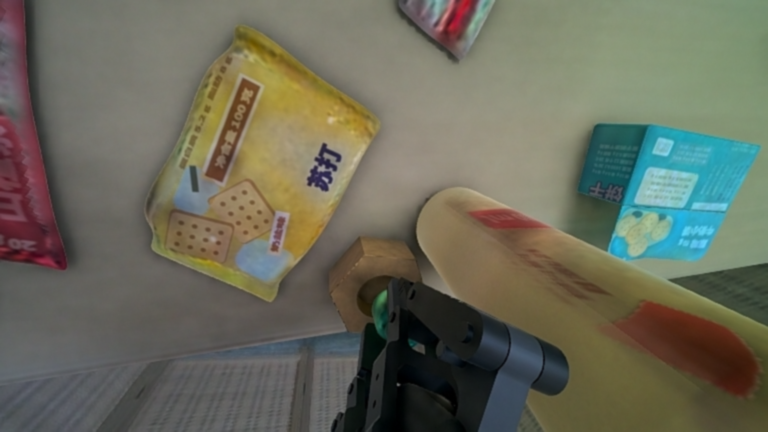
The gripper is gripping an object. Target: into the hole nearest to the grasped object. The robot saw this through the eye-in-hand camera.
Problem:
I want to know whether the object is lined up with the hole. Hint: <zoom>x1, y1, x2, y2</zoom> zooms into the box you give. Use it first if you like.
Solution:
<zoom>340, 240, 450, 350</zoom>
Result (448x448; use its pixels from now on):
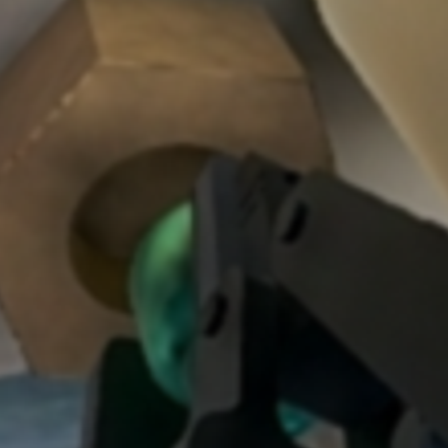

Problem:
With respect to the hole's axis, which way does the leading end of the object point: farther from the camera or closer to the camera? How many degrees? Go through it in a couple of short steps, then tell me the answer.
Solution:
Leading end at (220, 267)
10 mm back along its center line: (235, 308)
If it were straight, that would be at (235, 308)
The difference has a component of 0.7 px farther from the camera
At about 4.94 px/mm, that's 0.7 / 4.94 = 0.1 mm
Its tail end leans asin(0.1 / 10) = 1° that way, so its leading end points closer to the camera
Final answer: Closer, 1 degree

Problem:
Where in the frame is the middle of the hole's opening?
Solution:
(169, 233)

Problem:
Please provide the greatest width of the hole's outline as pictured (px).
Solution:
206 px

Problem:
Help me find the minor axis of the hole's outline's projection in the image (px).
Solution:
167 px

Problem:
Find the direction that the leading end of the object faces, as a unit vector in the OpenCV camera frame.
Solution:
[-0.20, -0.33, 0.92]

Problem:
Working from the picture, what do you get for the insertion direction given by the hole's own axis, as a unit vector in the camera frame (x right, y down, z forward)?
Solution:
[-0.20, -0.32, 0.93]

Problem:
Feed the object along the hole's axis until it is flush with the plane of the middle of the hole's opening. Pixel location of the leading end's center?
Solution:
(205, 228)

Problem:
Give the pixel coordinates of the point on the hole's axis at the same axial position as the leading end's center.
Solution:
(182, 273)
